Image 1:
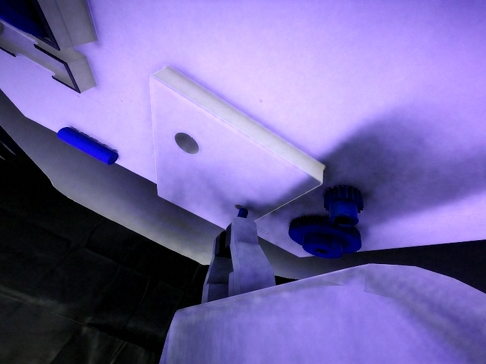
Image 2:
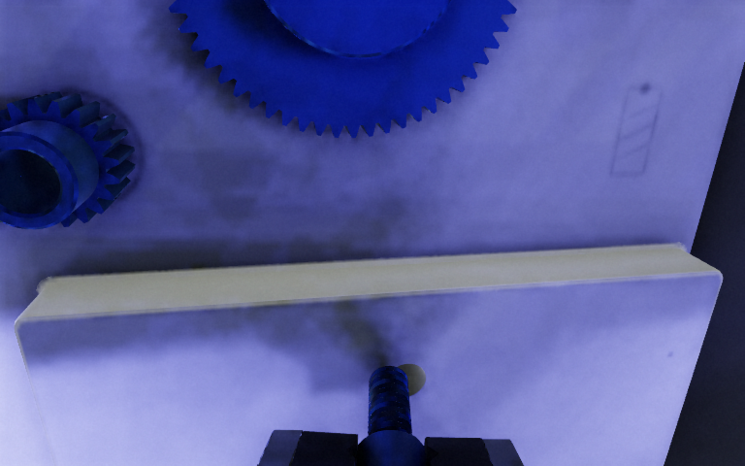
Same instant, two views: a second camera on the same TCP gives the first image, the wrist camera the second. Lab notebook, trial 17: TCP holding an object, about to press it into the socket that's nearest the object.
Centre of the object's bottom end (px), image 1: (243, 211)
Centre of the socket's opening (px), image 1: (239, 207)
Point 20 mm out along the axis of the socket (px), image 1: (231, 227)
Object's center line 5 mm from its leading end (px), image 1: (242, 215)
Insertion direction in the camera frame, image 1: [0.32, -0.75, 0.58]
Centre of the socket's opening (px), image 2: (406, 381)
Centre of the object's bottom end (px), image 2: (388, 379)
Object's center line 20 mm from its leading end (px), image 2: (389, 455)
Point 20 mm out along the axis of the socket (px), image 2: (430, 450)
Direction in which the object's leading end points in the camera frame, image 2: [0.02, -0.40, 0.91]
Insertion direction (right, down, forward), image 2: [-0.17, -0.38, 0.91]
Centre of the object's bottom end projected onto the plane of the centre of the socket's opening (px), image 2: (385, 369)
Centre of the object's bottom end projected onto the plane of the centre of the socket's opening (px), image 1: (245, 207)

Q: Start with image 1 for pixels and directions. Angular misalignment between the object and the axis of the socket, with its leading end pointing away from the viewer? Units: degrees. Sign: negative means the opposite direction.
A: 11

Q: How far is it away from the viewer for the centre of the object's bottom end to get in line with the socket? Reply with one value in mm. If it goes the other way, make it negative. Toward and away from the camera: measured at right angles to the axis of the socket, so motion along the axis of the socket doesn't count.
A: 4

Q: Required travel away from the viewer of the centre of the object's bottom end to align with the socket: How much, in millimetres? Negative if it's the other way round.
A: 4
